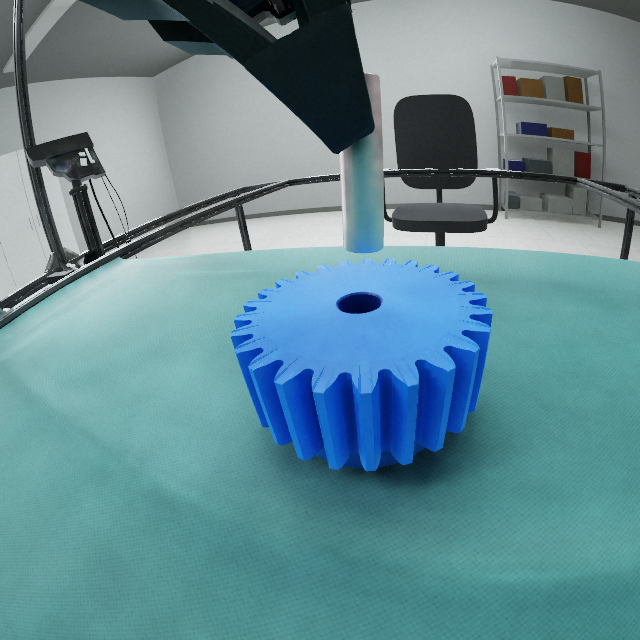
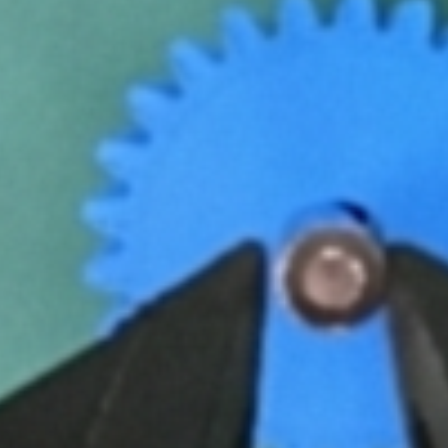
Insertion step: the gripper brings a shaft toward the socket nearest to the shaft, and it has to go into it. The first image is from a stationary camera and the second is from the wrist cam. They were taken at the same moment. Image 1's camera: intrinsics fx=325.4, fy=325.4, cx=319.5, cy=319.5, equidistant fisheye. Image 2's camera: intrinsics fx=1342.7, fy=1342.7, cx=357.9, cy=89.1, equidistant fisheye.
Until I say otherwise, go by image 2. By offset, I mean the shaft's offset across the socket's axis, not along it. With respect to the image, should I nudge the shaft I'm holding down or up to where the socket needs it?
down

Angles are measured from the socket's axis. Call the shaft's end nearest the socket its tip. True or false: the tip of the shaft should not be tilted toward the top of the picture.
False

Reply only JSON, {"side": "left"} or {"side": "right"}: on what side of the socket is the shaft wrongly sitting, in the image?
{"side": "left"}
